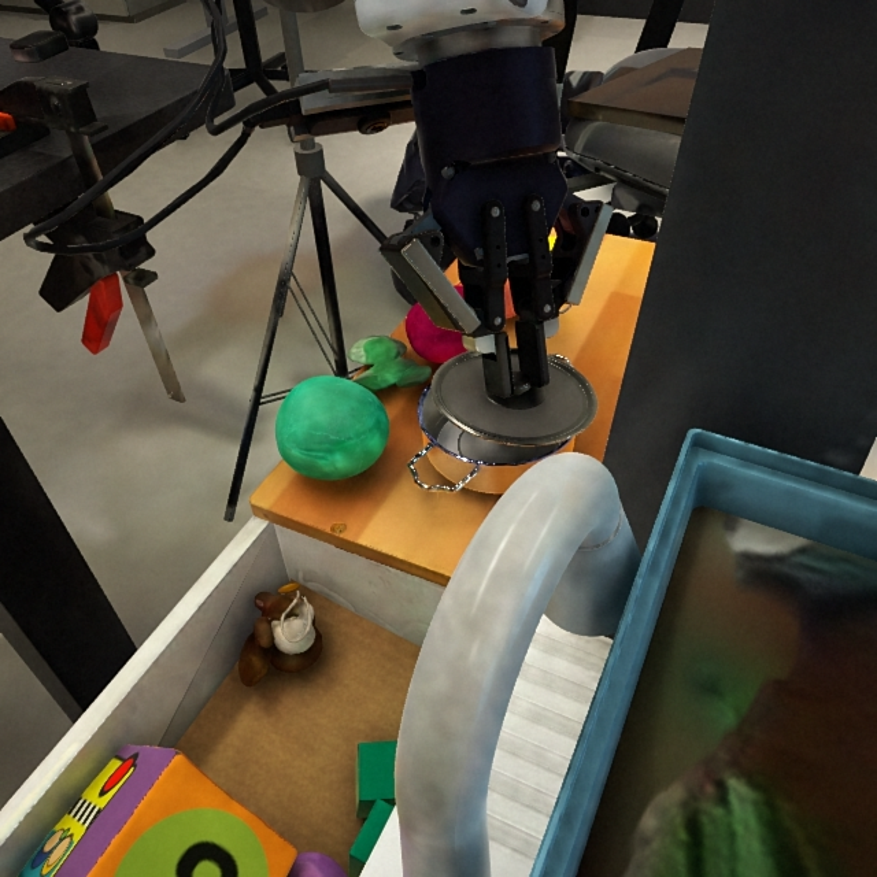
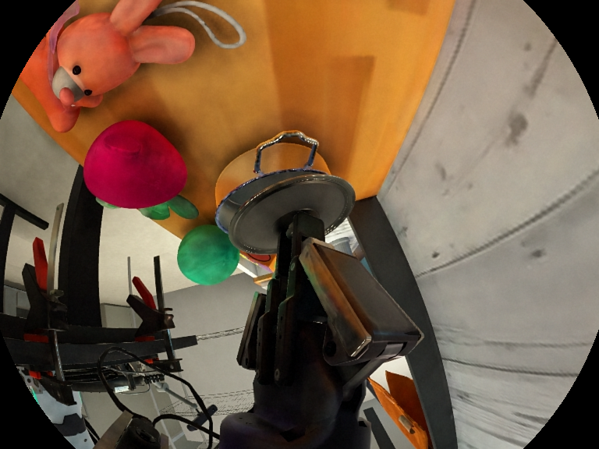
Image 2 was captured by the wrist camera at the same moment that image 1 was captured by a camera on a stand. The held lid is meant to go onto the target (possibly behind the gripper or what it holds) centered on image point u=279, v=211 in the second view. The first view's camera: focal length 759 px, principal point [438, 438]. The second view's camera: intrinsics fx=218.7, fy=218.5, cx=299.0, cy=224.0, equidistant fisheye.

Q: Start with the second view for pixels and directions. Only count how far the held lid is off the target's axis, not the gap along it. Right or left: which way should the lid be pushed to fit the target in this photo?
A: It should be pushed to the left.
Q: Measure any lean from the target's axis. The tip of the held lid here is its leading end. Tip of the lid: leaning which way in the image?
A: Left
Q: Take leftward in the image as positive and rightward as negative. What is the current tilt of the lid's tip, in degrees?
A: 3°
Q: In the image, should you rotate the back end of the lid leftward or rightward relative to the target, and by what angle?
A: Leftward, 3°
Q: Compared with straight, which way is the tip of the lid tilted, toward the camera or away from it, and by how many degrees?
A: Away from the camera, 6°
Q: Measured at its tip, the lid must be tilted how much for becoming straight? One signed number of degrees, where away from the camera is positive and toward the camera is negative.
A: -6°
